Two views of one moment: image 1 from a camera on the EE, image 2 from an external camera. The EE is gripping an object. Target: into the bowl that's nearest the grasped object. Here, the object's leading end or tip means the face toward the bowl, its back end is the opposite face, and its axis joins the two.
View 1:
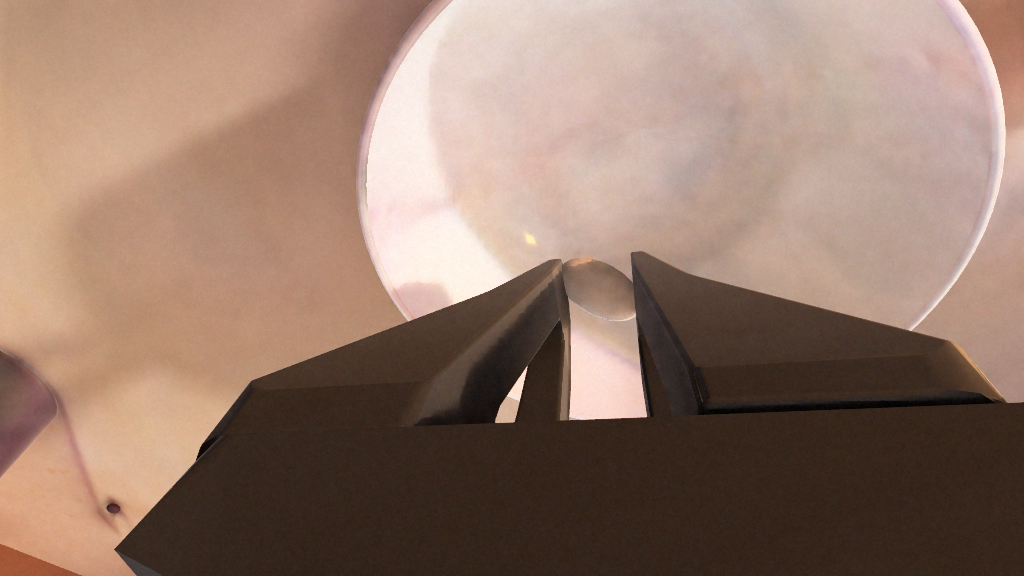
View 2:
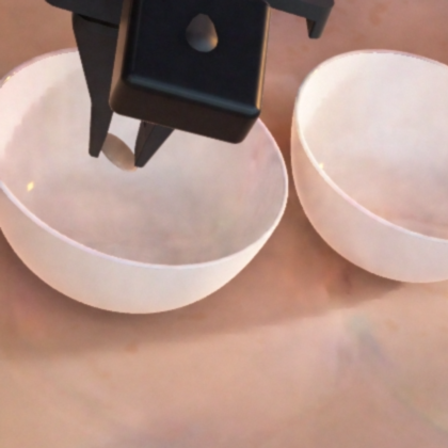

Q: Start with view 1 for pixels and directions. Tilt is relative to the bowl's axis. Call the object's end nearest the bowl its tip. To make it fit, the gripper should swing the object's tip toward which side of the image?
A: Right
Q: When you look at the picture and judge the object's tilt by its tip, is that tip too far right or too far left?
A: The tip is too far left.
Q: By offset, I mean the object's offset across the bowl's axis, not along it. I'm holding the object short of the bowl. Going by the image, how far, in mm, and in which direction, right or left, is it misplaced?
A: 9.2 mm, left
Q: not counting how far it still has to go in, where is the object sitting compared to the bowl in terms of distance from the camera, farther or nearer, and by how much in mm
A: farther, 7.7 mm
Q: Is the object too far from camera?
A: Yes
